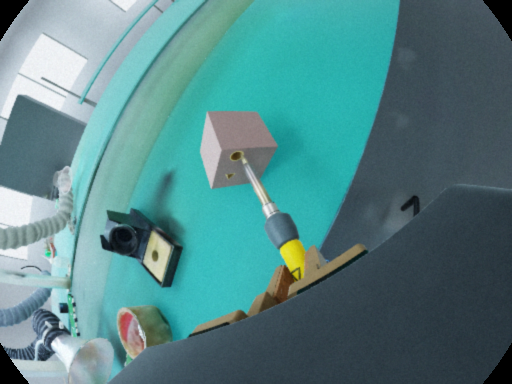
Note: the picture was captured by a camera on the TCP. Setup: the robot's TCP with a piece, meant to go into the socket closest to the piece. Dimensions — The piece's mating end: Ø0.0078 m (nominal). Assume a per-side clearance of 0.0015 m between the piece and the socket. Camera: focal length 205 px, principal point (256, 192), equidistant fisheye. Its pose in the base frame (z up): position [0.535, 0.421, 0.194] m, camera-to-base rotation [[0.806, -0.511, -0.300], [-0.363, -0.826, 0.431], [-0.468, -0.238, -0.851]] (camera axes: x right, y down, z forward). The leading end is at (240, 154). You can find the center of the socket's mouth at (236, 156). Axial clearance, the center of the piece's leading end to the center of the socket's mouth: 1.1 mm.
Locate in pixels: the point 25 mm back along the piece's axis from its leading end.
(251, 174)
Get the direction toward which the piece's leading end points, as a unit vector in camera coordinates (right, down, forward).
[-0.39, -0.75, 0.54]
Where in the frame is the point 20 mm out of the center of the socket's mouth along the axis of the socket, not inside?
(244, 174)
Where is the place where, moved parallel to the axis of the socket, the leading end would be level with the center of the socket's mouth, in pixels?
(240, 153)
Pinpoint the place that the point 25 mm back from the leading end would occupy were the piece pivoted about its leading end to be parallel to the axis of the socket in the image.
(250, 177)
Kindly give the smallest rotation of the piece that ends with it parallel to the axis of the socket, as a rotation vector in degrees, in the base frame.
[6, 0, -5]
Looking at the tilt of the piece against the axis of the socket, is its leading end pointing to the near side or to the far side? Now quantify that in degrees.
7° to the far side
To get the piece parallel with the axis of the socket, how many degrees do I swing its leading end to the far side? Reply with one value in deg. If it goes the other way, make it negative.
-7
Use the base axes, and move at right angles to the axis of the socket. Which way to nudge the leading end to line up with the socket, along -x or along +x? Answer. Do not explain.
-x
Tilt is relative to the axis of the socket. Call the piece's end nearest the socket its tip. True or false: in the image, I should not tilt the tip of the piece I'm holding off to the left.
True
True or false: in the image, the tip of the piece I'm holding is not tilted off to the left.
False
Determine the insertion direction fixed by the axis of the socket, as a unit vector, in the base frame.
[0.00, 1.00, 0.00]
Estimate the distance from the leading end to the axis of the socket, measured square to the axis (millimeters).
4
